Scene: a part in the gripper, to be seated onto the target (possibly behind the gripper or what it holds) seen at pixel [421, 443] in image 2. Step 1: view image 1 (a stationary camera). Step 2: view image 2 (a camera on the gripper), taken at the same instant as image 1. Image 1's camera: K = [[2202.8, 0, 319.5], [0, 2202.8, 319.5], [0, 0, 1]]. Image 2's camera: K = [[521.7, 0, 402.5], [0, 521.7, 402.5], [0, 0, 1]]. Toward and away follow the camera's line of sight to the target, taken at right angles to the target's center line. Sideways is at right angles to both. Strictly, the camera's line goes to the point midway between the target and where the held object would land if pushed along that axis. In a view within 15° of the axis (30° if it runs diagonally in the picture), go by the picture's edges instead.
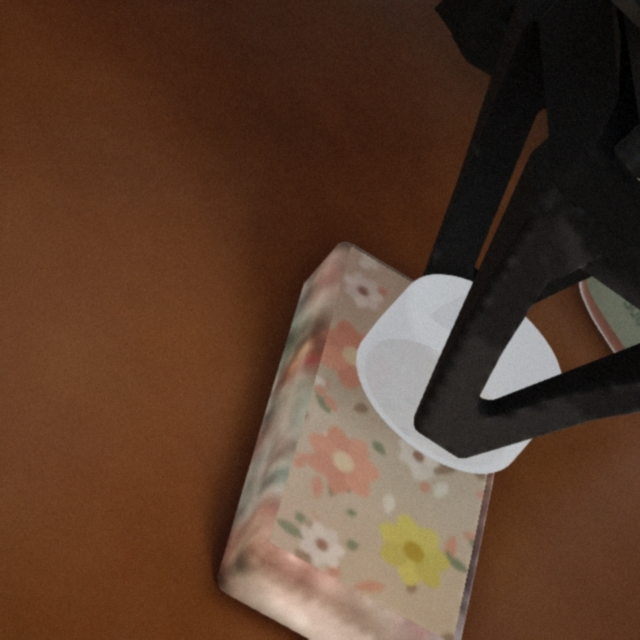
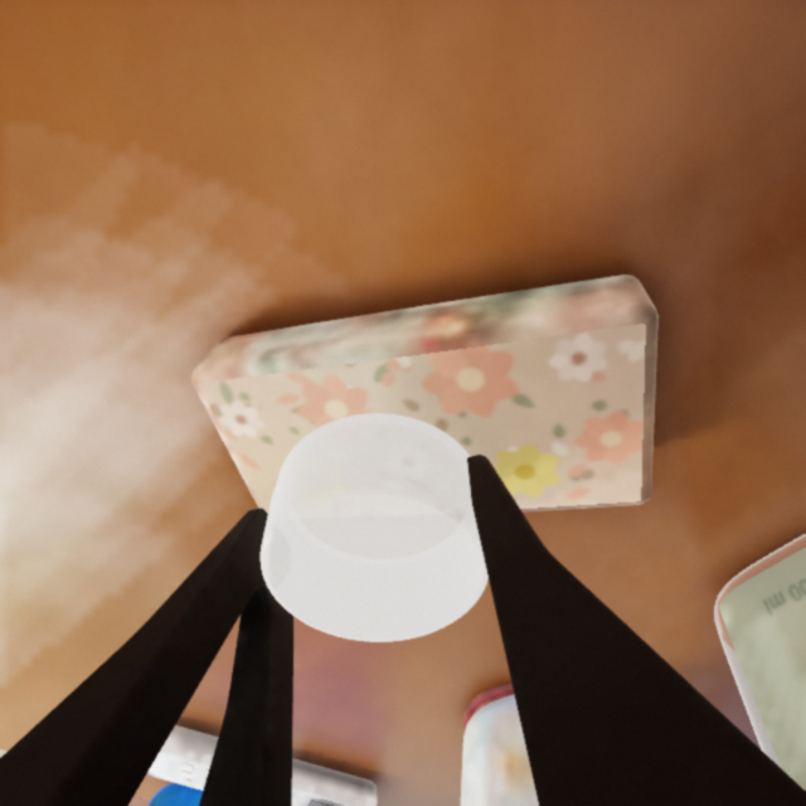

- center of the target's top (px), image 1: (401, 431)
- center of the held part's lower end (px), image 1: (436, 401)
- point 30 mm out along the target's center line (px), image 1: (472, 359)
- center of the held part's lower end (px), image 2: (380, 497)
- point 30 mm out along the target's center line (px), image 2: (403, 539)
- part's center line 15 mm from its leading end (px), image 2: (376, 550)
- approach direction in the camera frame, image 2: [0.15, -0.57, 0.81]
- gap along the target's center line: 19 mm
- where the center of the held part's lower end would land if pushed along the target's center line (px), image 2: (394, 440)
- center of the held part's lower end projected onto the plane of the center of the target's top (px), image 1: (391, 446)
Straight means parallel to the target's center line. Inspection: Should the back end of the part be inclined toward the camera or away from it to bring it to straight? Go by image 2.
The back end should be inclined 5° away from the camera.
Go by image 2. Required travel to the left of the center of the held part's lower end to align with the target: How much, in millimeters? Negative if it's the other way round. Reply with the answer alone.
-6
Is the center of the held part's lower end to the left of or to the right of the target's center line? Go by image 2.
left
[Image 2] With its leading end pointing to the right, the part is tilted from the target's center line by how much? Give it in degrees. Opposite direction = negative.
-7
